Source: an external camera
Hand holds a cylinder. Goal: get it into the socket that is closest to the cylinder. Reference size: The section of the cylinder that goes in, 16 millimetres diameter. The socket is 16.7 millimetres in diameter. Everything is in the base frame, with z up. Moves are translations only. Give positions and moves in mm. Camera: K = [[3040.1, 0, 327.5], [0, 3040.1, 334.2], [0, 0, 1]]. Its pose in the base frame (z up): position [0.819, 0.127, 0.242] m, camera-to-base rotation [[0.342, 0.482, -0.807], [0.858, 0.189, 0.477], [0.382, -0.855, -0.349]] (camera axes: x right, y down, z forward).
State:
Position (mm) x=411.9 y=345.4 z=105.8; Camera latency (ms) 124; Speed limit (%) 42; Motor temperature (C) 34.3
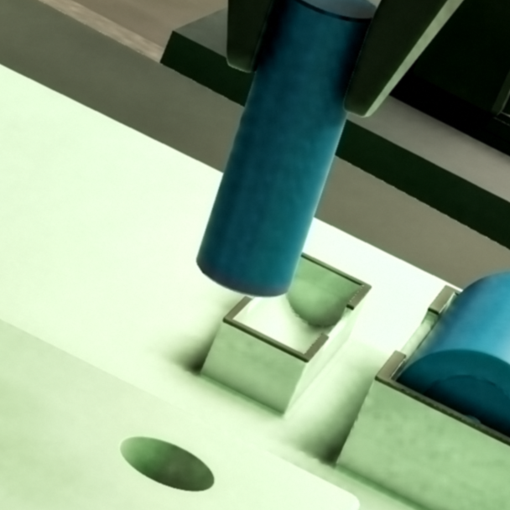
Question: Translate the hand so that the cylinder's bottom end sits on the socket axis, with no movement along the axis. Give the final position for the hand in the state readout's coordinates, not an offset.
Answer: x=410.7 y=347.1 z=105.8
